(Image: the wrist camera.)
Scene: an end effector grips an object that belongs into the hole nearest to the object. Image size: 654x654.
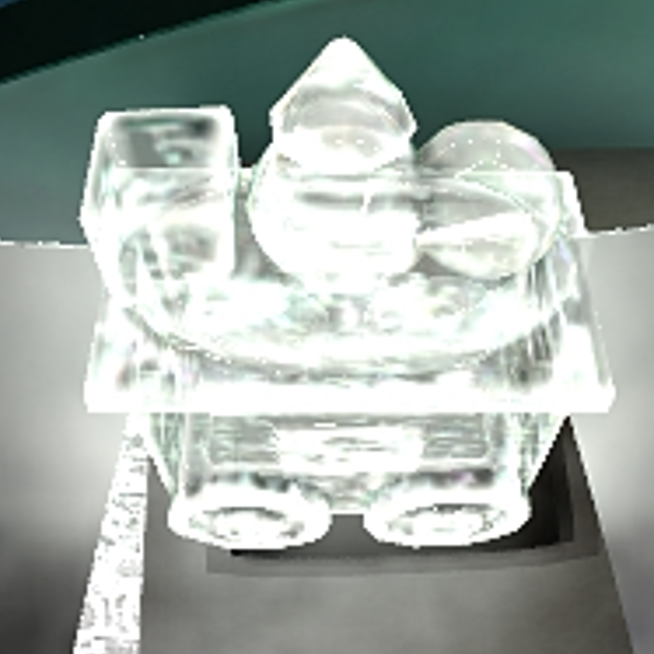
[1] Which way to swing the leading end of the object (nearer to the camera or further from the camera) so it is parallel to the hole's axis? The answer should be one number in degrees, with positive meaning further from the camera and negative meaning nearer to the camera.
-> 1

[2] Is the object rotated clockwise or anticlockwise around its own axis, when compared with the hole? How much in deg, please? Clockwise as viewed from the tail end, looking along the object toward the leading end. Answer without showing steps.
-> 1° clockwise

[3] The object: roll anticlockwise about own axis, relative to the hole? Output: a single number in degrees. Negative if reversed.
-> -1

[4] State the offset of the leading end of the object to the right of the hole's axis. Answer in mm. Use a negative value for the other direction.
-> -7.8

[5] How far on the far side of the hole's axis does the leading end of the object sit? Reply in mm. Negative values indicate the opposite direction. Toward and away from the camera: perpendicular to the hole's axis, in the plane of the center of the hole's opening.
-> -2.4

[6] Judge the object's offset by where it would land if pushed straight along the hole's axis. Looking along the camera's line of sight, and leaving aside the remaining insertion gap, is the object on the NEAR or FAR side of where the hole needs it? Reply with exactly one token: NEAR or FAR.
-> NEAR
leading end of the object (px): (347, 447)
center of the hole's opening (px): (398, 443)
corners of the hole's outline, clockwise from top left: (235, 347), (546, 333), (577, 546), (229, 562)
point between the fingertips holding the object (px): (334, 274)
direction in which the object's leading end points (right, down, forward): [0.08, 0.53, 0.85]
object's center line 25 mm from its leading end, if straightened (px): (343, 371)
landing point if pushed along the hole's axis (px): (348, 457)
